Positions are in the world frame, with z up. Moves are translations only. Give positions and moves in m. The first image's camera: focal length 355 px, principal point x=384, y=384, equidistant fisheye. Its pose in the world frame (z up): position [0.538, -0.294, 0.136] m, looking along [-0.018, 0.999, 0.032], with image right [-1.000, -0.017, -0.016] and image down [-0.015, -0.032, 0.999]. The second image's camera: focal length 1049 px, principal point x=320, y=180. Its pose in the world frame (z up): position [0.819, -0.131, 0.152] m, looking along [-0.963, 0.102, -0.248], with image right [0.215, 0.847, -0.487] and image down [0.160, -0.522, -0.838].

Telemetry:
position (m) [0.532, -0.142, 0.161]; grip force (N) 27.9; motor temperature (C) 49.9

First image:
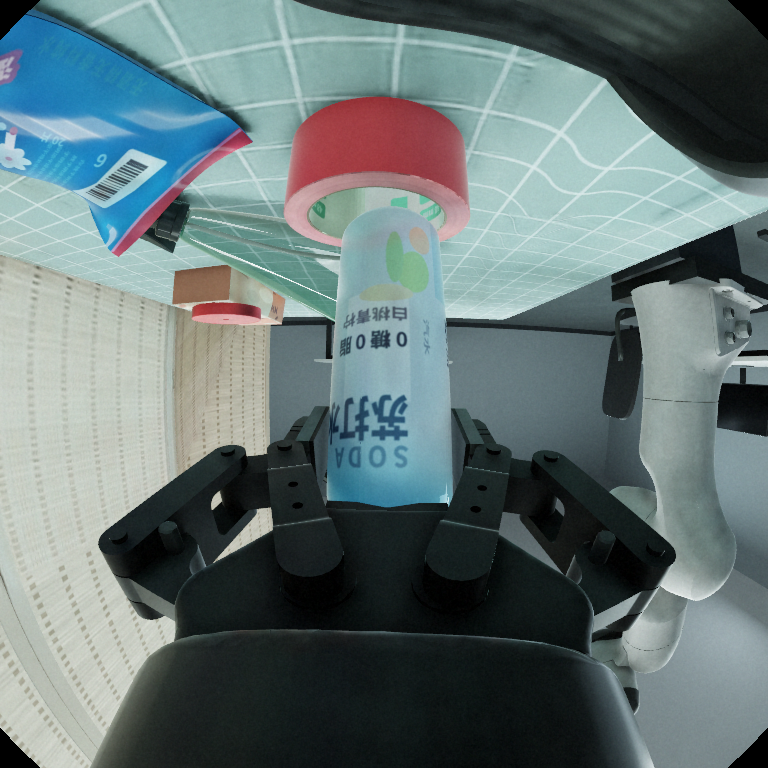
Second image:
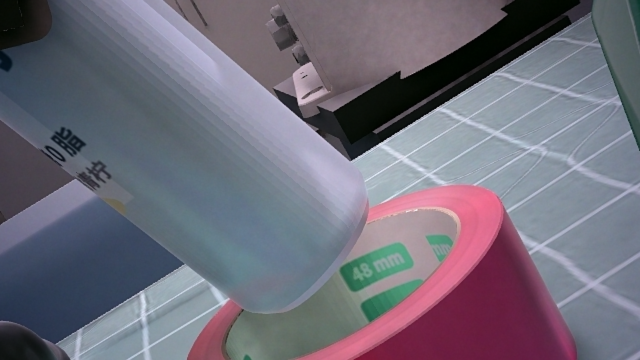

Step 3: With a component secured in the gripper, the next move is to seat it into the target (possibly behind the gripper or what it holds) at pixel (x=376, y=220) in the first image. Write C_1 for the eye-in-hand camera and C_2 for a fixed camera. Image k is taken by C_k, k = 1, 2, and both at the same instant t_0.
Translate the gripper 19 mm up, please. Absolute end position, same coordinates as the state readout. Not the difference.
[0.532, -0.142, 0.180]
